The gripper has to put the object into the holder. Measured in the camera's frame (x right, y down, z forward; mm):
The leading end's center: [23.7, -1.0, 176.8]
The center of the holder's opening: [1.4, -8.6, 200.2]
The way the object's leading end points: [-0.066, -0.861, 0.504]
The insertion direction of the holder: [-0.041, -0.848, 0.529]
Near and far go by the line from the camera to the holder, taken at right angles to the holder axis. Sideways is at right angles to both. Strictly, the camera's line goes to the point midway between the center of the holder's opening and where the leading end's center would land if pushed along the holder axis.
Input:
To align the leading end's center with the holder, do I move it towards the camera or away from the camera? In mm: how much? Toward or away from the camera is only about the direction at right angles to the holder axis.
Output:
Away, 13.4 mm
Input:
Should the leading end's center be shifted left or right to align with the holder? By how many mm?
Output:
Left, 23.0 mm
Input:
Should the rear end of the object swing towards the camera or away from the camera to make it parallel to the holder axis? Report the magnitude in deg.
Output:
Towards, 2°
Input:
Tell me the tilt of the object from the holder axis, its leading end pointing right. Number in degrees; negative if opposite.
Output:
-1
